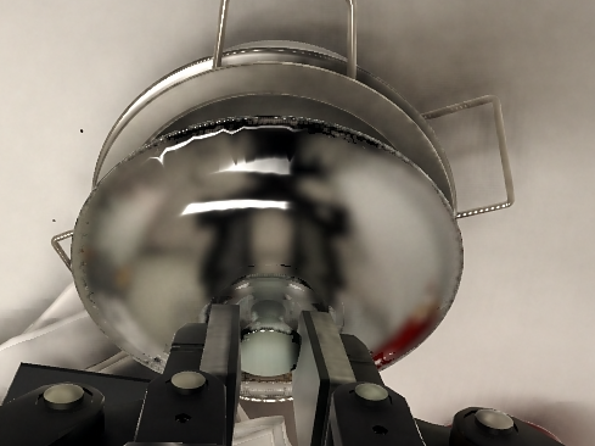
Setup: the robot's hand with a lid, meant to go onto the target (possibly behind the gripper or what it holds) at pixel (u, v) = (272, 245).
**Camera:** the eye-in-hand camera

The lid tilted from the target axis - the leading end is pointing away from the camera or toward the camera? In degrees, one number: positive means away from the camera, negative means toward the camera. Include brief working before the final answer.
If it were straight, the lid would be seen about 38° from end-on
It's seen about 46° from end-on
Its tail end leans 46 - 38 = 8° away from the camera, so its leading end points toward the camera
Answer: -8

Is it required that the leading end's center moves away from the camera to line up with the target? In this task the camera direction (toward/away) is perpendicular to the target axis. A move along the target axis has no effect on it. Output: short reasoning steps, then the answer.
Leading end at [268, 286], target at [272, 245]
Gap along the axis ≈ 16.4 mm
Pushed straight on, it lands at [271, 249]
Its miss has a component of 4.3 px away from the camera
Scale that way ≈ 3.02 px/mm
Offset = 4.3 / 3.02 = 1.4 mm
Answer: No

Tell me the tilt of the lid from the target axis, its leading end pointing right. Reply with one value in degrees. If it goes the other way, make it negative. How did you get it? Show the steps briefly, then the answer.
Leading end at [268, 286]
20 mm back along its center line: [267, 349]
If it were straight, that would be at [263, 340]
The difference has a component of 4.6 px right
At about 4.41 px/mm, that's 4.6 / 4.41 = 1.0 mm
Its tail end leans asin(1.0 / 20) = 3° that way, so its leading end points left
Answer: -3

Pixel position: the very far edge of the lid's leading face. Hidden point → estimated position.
[258, 394]

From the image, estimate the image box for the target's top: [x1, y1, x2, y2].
[92, 62, 454, 372]

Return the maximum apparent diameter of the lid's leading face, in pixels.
392

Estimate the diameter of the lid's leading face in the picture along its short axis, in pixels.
279

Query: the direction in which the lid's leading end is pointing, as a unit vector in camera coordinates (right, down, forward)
[-0.01, -0.70, 0.72]

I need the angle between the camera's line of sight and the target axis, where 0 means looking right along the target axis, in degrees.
34
